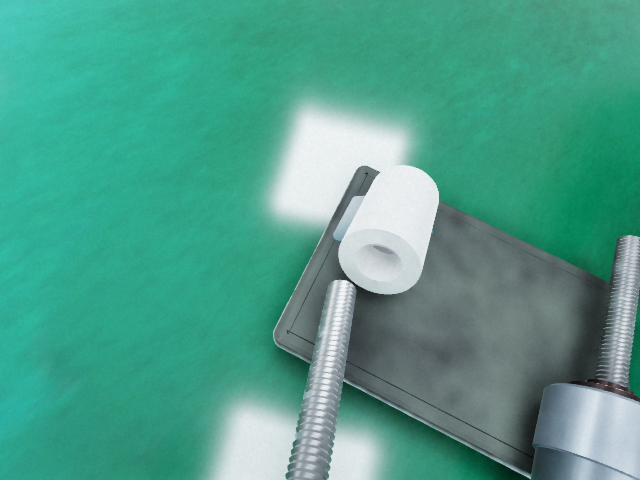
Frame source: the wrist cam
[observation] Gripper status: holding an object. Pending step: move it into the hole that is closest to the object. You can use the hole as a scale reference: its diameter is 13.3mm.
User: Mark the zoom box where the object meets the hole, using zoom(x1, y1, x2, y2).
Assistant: zoom(260, 240, 440, 420)
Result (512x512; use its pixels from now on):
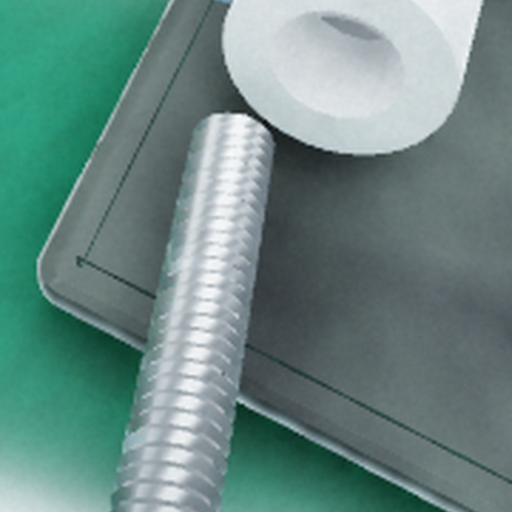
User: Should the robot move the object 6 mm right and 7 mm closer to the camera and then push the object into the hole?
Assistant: No. Tilt the object's back end 10.3° left, pivoting on its leading end. Then make that move, and slide it straight in.
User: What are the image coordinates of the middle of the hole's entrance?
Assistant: (336, 66)
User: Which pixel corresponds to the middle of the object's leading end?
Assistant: (233, 142)
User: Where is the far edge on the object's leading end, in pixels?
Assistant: (223, 169)
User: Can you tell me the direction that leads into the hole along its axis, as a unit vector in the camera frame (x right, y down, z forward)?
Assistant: [0.35, -0.58, 0.74]
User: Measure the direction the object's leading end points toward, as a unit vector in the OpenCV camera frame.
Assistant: [0.18, -0.63, 0.75]
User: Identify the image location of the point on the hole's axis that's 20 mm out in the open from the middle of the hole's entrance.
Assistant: (279, 214)
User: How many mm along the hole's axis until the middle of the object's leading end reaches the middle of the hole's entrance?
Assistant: 9 mm
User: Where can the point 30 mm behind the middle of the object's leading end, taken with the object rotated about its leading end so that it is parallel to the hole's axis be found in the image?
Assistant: (112, 407)
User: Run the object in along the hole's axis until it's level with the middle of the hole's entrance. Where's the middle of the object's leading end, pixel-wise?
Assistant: (259, 85)
